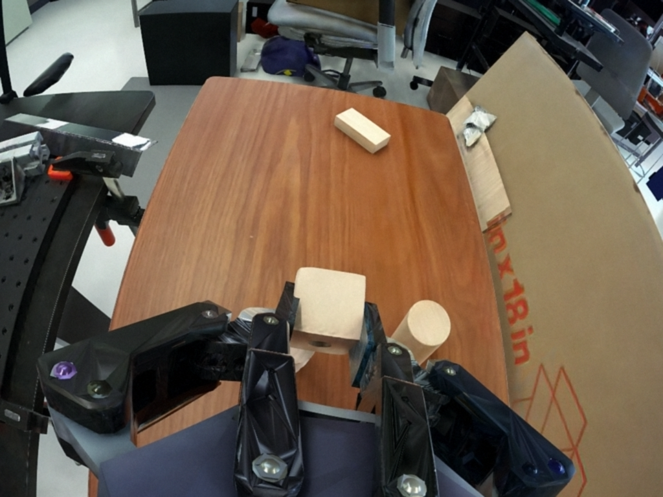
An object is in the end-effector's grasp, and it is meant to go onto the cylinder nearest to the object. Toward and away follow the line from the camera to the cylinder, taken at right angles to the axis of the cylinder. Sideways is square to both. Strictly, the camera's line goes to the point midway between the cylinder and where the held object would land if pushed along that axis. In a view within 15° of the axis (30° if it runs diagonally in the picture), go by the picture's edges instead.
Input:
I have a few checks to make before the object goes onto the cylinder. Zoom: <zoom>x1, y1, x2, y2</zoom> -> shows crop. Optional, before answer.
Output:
<zoom>270, 280, 410, 420</zoom>
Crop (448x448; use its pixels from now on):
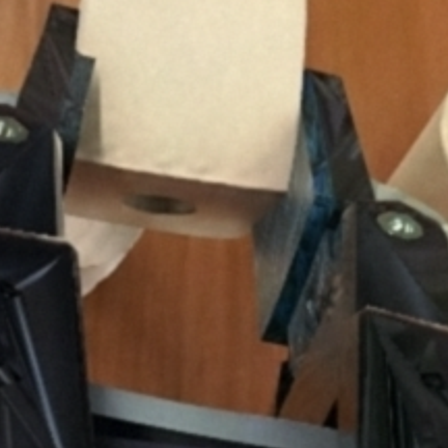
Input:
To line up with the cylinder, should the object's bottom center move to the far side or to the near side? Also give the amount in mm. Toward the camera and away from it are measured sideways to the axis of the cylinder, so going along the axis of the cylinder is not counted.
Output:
Near side, 4 mm
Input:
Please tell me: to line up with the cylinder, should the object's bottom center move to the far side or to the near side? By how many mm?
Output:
Near side, 4 mm
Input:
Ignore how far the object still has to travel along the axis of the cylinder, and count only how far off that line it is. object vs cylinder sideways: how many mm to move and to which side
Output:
8 mm, left
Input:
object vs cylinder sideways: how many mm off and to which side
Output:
8 mm, right
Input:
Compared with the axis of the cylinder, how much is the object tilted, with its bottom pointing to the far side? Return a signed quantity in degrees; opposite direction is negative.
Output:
0
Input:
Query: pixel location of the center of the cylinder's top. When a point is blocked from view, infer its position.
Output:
[74, 189]
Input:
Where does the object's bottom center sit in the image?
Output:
[153, 135]
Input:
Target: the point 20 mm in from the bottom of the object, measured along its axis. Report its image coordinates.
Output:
[177, 92]
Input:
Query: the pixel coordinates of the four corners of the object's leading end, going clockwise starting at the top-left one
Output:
[72, 31], [255, 63], [239, 243], [42, 212]
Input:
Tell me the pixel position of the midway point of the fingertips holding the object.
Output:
[179, 101]
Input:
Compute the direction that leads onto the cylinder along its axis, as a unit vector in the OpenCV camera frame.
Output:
[-0.18, 0.49, 0.85]
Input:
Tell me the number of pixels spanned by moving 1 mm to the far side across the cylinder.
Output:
5.4
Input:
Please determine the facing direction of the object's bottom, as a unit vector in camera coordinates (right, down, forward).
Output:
[-0.20, 0.49, 0.85]
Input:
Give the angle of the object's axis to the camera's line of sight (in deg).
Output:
19 deg
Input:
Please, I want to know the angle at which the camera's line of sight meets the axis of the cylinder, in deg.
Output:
15 deg
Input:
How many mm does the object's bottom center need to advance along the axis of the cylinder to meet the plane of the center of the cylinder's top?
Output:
Can't tell exactly when looking along the axis: about 24 to 44 mm. A side view would settle it.
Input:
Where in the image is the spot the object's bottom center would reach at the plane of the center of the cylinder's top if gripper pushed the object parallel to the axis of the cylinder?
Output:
[125, 190]
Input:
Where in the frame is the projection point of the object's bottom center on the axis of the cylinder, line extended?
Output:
[92, 134]
